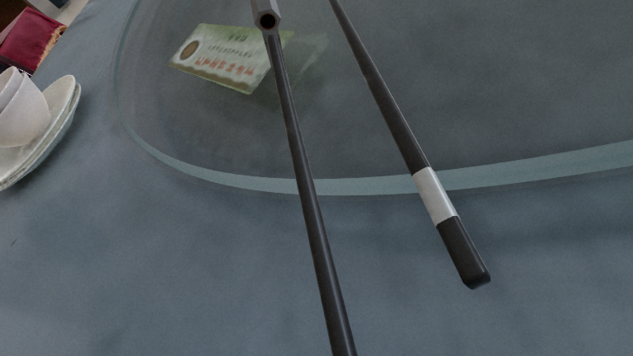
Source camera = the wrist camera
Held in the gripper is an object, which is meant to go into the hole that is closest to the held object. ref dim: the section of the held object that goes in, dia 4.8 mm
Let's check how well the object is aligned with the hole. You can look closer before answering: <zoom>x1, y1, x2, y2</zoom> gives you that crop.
<zoom>220, 0, 330, 110</zoom>
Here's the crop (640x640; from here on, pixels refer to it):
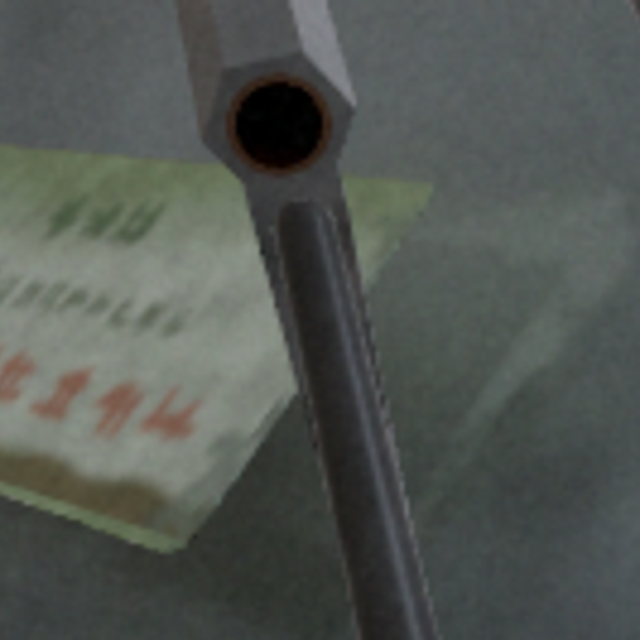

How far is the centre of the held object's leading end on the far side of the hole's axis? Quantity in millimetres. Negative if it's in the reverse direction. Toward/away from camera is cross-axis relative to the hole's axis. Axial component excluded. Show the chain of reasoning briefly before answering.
Leading end at (301, 215), hole at (279, 125)
Gap along the axis ≈ 14.8 mm
Pushed straight in, it lands at (279, 121)
Its miss has a component of 3.9 px to the near side
Scale that way ≈ 13.05 px/mm
Offset = 3.9 / 13.05 = 0.3 mm
So: -0.3

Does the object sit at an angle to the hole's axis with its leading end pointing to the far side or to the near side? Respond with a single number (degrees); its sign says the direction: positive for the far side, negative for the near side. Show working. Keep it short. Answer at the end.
Leading end at (301, 215)
30 mm back along its center line: (372, 524)
If it were straight, that would be at (354, 443)
The difference has a component of 88.8 px to the far side
At about 13.69 px/mm, that's 88.8 / 13.69 = 6.5 mm
Its back end leans asin(6.5 / 30) = 13° that way, so its leading end points to the near side
So: -13
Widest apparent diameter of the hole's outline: 88 px
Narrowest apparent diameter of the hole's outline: 84 px
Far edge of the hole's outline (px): (288, 167)
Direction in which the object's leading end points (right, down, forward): [-0.21, -0.84, 0.51]
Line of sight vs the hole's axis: 25°
